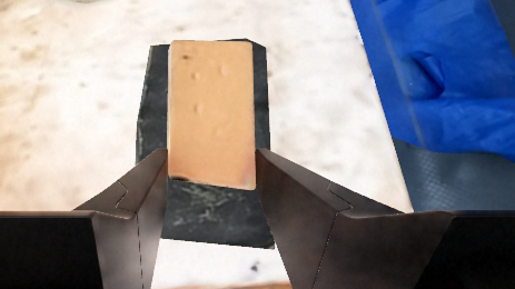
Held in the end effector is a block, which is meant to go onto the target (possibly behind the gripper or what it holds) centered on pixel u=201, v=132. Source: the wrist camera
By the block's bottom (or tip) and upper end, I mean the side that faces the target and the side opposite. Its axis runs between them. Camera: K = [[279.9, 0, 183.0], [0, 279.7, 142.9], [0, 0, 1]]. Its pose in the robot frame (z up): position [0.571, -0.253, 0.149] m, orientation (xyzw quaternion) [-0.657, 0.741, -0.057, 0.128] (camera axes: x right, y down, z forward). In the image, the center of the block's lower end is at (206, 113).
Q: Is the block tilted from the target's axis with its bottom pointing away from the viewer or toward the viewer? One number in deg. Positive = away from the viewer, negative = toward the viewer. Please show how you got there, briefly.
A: Bottom at (206, 113)
10 mm back along its center line: (209, 106)
If it were straight, that would be at (205, 104)
The difference has a component of 2.7 px toward the viewer
At about 2.26 px/mm, that's 2.7 / 2.26 = 1.2 mm
Its upper end leans asin(1.2 / 10) = 7° that way, so its bottom points away from the viewer
Final answer: 7
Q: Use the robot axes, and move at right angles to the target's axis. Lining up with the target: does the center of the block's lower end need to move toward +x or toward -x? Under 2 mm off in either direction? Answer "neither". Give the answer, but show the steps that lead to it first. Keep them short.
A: Move to the right ≈ -3.6 mm, along [0.01, -1.00, 0.00]
Move away from the viewer ≈ -2.5 mm, along [1.00, 0.01, 0.00]
x: -3.6 × 0.01 + -2.5 × 1.0 = -2.5 mm
Final answer: -x
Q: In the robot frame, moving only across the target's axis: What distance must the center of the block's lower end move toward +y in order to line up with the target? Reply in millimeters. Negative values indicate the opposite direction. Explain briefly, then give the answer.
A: Move to the right ≈ -3.6 mm, along [0.01, -1.00, 0.00]
Move away from the viewer ≈ -2.5 mm, along [1.00, 0.01, 0.00]
y: -3.6 × -1.0 + -2.5 × 0.01 = 3.6 mm
Final answer: 3.6
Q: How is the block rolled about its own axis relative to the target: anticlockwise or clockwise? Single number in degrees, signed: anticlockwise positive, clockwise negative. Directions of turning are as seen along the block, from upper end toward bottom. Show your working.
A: Across its bottom, its midline runs from (167, 112) to (244, 114)
Matched to the target, that would run from (167, 111) to (244, 115)
So it's rolled about 1° anticlockwise
Final answer: 1
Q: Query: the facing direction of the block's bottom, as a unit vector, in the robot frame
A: [0.12, 0.17, -0.98]
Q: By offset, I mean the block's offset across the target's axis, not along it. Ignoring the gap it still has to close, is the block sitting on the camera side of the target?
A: No
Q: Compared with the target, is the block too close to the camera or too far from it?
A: Too far
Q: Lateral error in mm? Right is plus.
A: 3.6 mm
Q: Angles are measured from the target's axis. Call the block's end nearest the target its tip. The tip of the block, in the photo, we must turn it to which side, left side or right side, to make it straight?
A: right
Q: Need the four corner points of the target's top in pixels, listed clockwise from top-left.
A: (142, 41), (266, 36), (276, 248), (126, 242)
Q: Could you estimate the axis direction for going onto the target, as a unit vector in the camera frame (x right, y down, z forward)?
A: [0.11, 0.25, 0.96]
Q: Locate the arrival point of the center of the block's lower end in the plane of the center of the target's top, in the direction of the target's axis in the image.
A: (207, 126)
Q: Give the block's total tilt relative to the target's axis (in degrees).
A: 12
